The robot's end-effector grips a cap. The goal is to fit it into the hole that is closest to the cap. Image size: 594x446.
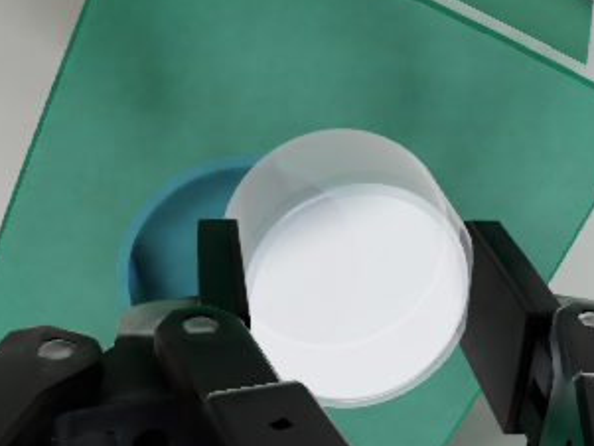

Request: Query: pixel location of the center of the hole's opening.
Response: (244, 277)
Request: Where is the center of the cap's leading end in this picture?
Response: (335, 243)
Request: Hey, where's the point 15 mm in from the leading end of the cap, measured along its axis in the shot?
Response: (347, 272)
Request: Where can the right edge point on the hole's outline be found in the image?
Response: (360, 252)
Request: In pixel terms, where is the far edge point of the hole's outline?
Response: (267, 374)
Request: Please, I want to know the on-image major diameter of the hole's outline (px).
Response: 233
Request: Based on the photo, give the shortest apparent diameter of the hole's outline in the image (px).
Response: 207
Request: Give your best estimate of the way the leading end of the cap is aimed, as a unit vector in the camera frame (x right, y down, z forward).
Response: [0.00, -0.37, 0.93]
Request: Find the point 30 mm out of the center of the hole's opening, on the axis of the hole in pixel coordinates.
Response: (253, 356)
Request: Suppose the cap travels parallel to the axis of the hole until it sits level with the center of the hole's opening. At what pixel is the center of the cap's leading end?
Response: (332, 235)
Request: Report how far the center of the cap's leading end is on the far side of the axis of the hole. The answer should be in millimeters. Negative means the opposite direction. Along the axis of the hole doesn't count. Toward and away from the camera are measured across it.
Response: -5.0
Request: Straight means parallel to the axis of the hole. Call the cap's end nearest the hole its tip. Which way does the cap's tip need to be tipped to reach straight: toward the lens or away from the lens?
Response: Toward the lens, by 5°.
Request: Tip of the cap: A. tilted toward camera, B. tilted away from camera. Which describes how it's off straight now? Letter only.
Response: B
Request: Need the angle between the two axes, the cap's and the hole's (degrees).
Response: 5
